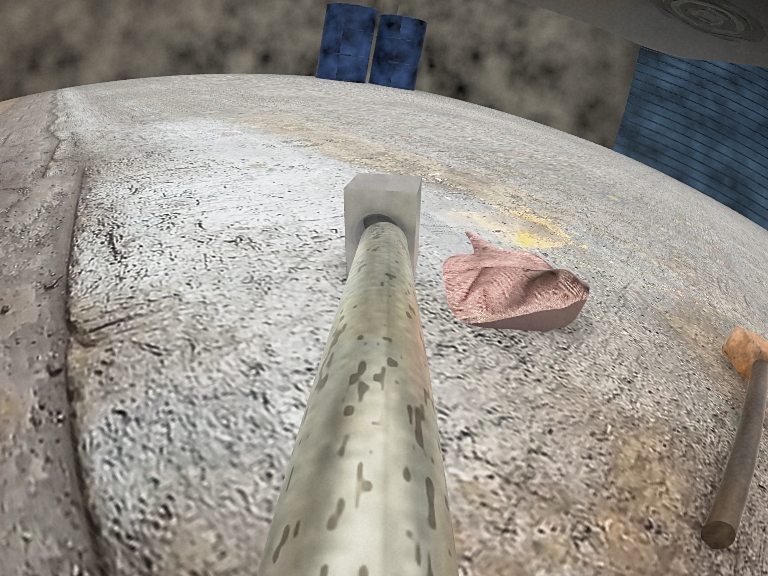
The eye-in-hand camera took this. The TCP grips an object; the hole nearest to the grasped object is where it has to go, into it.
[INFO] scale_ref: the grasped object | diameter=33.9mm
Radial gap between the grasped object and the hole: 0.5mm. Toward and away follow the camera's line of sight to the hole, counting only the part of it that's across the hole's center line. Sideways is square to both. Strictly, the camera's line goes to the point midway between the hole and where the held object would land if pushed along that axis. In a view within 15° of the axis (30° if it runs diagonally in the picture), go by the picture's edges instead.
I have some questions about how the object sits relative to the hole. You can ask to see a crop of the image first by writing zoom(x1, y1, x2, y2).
zoom(290, 180, 480, 370)
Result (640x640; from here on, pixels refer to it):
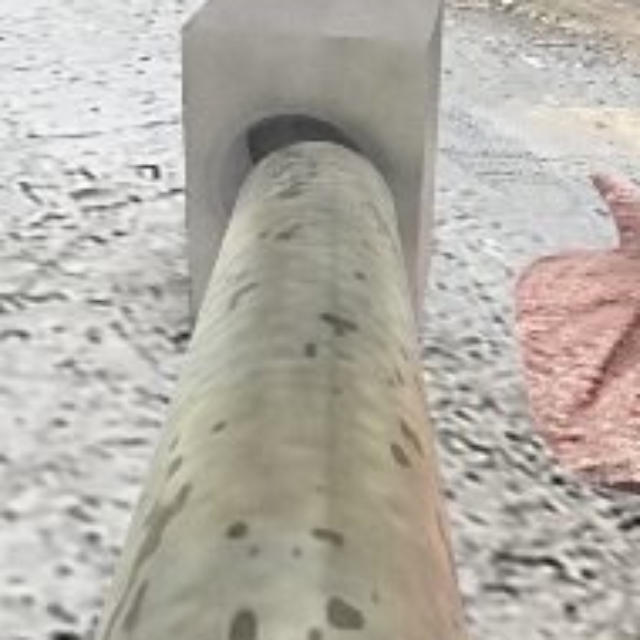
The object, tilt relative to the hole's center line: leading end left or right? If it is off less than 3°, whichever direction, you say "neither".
Left
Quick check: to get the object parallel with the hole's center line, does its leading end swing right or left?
Right
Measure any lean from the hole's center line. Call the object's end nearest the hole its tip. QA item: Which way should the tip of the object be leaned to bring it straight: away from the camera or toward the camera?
The tip should be leaned 13° toward the camera.
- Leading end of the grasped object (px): [314, 219]
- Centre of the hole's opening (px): [295, 188]
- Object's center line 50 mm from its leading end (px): [309, 286]
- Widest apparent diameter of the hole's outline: 159 px
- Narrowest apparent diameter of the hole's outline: 143 px
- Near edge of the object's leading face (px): [344, 146]
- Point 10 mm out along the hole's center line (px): [287, 206]
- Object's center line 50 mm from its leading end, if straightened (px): [270, 333]
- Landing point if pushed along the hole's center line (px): [322, 199]
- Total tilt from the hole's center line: 13°
